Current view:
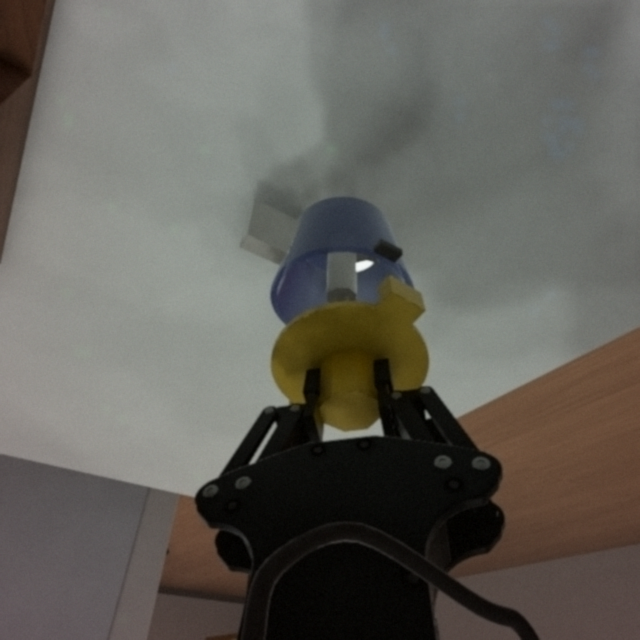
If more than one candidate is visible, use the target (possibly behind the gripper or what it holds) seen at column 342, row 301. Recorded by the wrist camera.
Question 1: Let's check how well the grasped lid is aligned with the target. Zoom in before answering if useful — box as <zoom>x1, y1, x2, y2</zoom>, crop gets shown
<zoom>200, 190, 480, 470</zoom>
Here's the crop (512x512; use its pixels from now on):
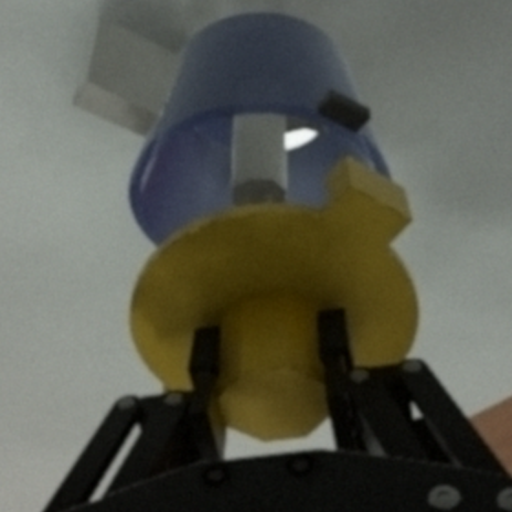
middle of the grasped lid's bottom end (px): (271, 293)
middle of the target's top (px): (260, 204)
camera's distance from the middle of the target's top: 21.3 cm
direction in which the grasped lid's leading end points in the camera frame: [0.03, -0.62, 0.78]
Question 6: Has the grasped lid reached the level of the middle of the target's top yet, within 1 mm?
no
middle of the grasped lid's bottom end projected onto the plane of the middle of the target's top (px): (271, 229)
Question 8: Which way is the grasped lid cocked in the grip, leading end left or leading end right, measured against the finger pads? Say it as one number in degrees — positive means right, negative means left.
0
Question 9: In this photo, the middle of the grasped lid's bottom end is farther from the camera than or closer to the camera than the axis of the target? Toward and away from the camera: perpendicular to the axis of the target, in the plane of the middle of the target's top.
farther
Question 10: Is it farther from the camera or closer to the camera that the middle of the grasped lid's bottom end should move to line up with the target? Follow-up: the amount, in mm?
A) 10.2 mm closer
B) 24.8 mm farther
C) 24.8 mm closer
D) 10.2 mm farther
A
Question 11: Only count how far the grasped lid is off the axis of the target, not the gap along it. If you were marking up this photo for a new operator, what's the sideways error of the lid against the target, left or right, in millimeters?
Right, 2.9 mm
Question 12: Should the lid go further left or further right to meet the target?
left
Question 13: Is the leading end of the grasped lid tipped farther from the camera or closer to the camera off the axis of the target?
farther
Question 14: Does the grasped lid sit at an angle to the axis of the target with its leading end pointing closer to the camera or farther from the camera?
farther
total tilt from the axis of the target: 12 degrees
